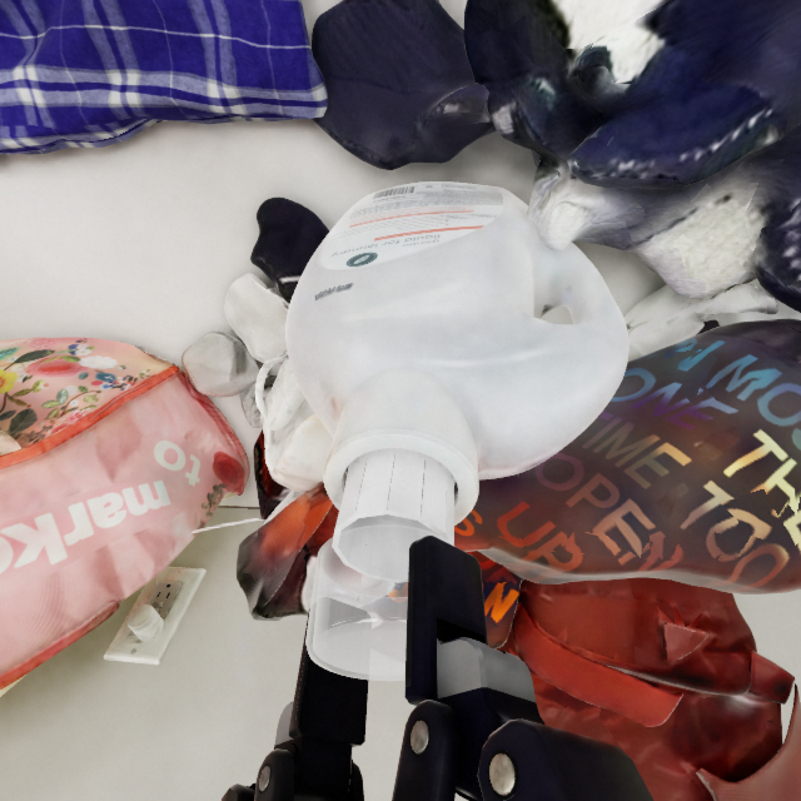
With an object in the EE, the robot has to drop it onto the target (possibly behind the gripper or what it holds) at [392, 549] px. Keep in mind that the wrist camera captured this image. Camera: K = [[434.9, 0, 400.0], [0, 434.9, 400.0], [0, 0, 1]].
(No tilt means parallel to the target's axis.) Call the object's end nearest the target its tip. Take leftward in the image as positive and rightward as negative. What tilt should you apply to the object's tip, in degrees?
-5.0°

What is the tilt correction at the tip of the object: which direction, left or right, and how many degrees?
Right, 5.0°

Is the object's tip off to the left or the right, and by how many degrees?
The left, 5.0°

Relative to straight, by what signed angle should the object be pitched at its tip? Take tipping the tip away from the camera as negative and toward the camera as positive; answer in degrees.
-3.0°
